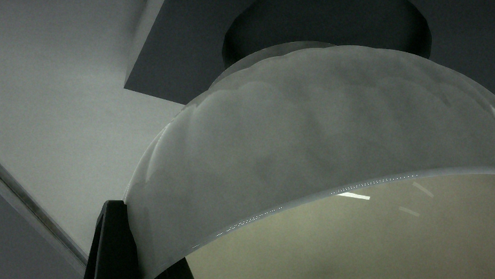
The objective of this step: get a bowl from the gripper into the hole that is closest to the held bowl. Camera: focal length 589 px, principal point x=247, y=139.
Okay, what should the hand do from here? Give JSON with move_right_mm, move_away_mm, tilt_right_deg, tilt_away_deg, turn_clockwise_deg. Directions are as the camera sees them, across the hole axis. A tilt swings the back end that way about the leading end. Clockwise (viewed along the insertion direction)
{"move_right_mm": 14.1, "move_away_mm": 4.3, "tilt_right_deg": -14, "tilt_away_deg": 2, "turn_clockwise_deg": 0}
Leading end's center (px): x=283, y=100
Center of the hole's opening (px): x=324, y=57
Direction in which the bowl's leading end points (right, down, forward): [-0.21, -0.81, 0.55]
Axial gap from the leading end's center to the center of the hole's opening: 20.7 mm
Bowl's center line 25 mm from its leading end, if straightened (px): x=283, y=168
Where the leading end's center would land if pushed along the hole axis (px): x=283, y=50
